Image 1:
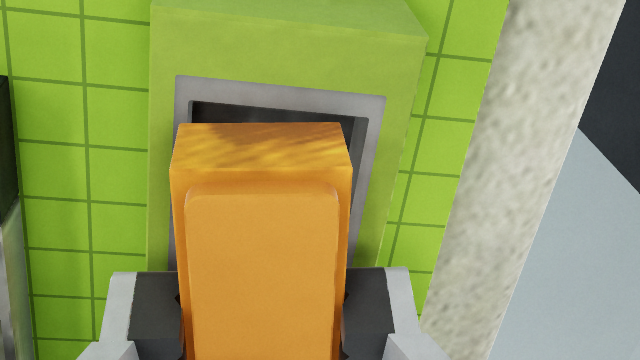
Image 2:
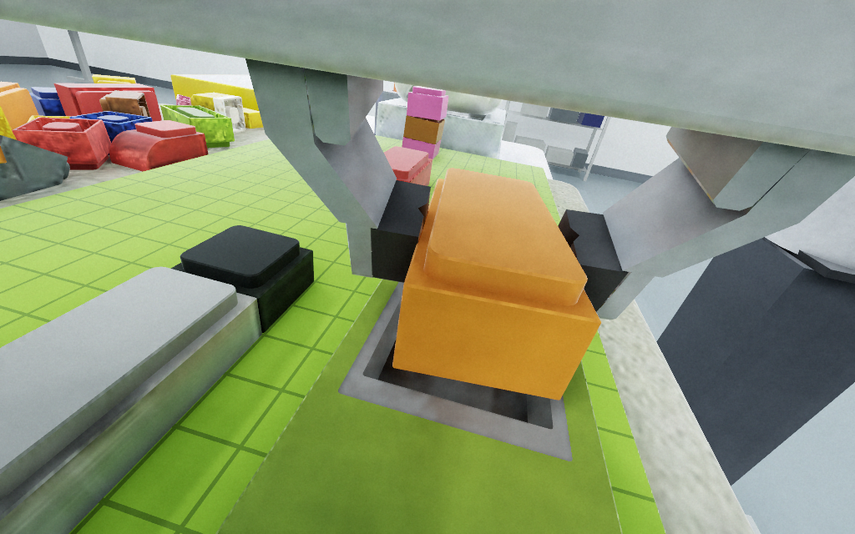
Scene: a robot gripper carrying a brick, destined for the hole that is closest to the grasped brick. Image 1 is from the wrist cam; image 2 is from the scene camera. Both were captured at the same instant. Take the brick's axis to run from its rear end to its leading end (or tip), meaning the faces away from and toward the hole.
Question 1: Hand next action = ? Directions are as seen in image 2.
Turn the brick 6 deg clockwise, as seen from its rear end. Then push it straight in.
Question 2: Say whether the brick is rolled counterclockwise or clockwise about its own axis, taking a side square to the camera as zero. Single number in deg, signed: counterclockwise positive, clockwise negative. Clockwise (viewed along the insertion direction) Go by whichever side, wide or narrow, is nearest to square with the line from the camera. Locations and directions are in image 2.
9
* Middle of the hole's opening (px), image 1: (263, 247)
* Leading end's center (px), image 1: (261, 253)
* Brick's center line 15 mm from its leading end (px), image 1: (263, 297)
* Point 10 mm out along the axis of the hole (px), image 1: (263, 275)
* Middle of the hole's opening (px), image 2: (473, 298)
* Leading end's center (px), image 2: (474, 290)
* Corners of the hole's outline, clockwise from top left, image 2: (434, 233), (534, 256), (553, 430), (361, 375)
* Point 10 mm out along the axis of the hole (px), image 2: (481, 266)
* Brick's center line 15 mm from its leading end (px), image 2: (487, 240)
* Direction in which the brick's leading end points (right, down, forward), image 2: [-0.15, 0.85, 0.50]
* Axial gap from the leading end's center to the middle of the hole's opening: 2.5 mm
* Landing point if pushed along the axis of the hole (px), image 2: (472, 297)
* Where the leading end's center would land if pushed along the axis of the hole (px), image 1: (261, 247)
